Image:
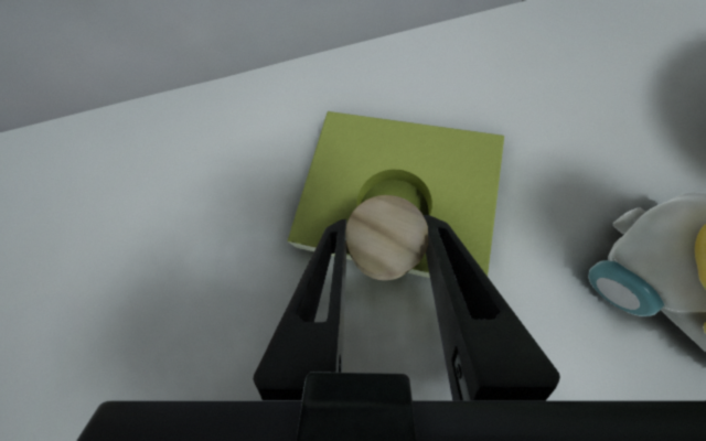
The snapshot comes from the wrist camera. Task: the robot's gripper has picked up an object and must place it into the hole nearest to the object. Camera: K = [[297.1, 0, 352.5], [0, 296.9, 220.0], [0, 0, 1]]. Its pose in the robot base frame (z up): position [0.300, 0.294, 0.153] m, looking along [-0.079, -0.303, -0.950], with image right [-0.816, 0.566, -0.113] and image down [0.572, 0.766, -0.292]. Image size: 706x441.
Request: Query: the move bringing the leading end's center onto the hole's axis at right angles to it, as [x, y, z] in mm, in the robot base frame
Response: [-16.9, -15.0, 0.0]
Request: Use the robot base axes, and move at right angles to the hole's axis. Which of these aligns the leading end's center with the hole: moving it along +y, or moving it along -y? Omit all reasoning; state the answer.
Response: -y
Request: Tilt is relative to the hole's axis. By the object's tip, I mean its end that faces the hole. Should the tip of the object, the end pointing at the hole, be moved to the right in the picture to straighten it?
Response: Yes
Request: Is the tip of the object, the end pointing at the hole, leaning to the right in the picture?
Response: No
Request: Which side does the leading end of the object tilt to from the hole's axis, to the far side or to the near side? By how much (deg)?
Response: 2 deg to the far side
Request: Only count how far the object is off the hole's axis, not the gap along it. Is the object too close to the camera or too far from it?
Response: Too close
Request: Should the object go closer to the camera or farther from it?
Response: Farther
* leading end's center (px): (384, 244)
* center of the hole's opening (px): (393, 203)
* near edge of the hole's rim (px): (393, 239)
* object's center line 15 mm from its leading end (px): (385, 237)
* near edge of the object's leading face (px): (383, 280)
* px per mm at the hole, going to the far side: 1.9
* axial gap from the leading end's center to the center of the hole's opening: 6.7 mm
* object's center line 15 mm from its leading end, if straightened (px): (383, 236)
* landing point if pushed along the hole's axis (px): (384, 247)
